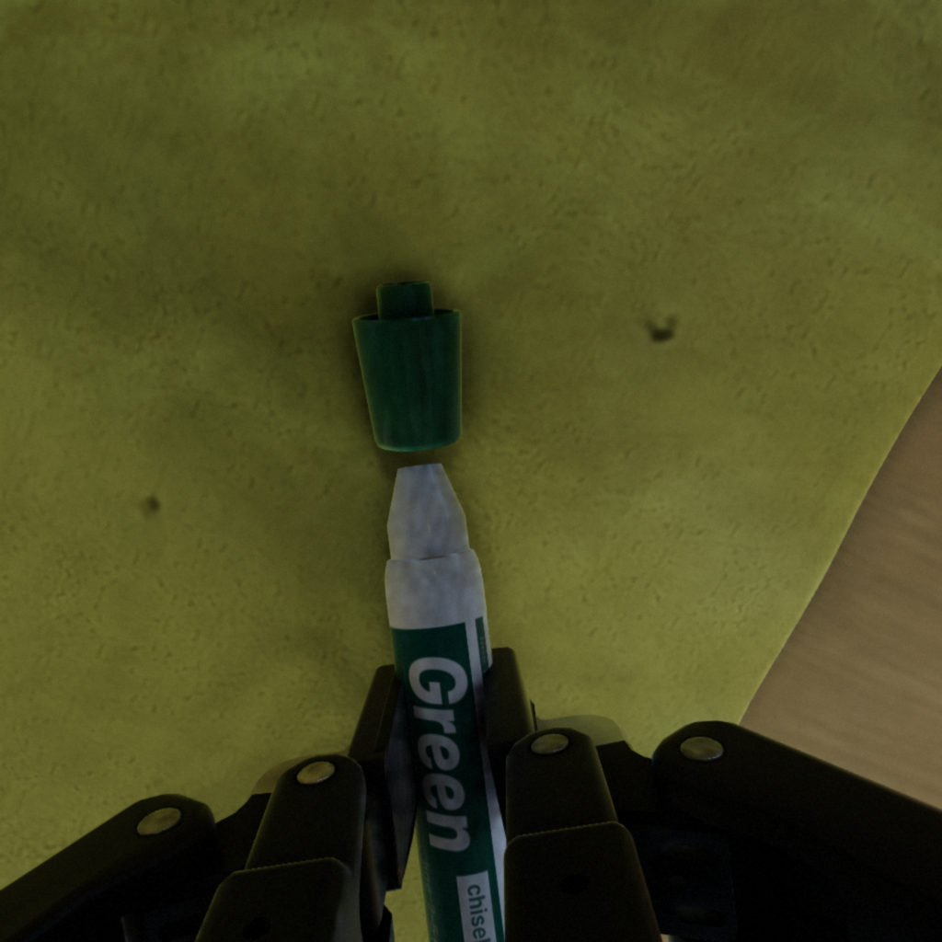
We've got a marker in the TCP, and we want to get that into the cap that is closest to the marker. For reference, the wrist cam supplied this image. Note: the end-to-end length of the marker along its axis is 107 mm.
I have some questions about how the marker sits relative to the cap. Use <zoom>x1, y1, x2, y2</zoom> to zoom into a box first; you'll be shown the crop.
<zoom>270, 350, 580, 660</zoom>
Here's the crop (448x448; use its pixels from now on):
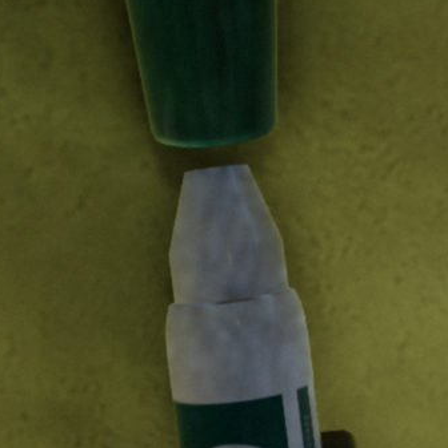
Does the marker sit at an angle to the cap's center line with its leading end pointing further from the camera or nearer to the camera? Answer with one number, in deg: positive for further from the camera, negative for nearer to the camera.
+20
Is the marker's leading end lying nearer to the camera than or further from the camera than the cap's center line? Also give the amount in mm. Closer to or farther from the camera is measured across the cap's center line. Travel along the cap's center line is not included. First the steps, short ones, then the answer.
Leading end at x=216, y=168, cap at x=215, y=129
Gap along the axis ≈ 4.2 mm
Pushed straight in, it lands at x=212, y=136
Its miss has a component of 6.1 px nearer to the camera
Scale that way ≈ 2.06 px/mm
Offset = 6.1 / 2.06 = 3.0 mm
So: nearer, 3.0 mm
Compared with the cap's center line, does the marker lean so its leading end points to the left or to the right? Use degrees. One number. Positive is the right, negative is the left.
-1
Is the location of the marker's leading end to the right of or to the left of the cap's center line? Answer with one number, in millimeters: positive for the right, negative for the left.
-0.3
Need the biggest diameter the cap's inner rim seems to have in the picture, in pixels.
115 px
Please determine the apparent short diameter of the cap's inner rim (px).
30 px
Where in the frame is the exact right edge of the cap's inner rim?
x=272, y=124
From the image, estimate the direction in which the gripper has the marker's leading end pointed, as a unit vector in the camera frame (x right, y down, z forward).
[-0.12, -0.99, 0.03]
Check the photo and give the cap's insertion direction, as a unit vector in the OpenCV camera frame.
[-0.07, -0.95, -0.31]
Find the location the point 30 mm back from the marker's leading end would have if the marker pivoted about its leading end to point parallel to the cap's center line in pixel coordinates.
x=237, y=378
